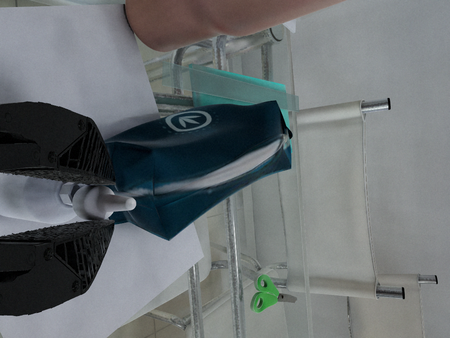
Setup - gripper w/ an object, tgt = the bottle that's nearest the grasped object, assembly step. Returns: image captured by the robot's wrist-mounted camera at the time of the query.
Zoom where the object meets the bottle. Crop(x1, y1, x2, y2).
crop(40, 150, 140, 250)
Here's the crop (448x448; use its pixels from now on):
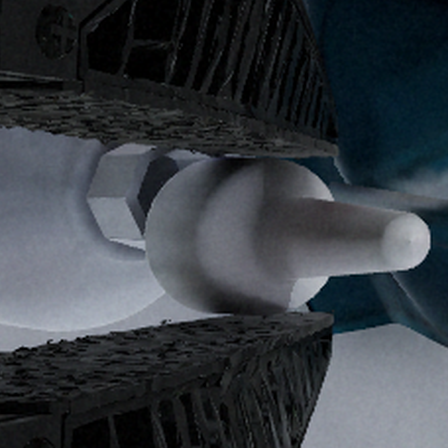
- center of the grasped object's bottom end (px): (217, 234)
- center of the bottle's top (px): (183, 194)
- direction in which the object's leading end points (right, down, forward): [-0.75, 0.05, 0.66]
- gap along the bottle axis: 3.6 mm
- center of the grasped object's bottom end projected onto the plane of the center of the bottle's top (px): (203, 234)
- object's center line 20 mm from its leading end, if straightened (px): (298, 238)

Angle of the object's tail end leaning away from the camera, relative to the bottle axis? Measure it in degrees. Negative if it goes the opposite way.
+1

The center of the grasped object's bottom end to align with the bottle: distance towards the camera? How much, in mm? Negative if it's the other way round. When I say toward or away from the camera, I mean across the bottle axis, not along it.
+3.0

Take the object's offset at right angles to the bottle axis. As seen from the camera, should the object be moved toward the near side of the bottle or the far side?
near
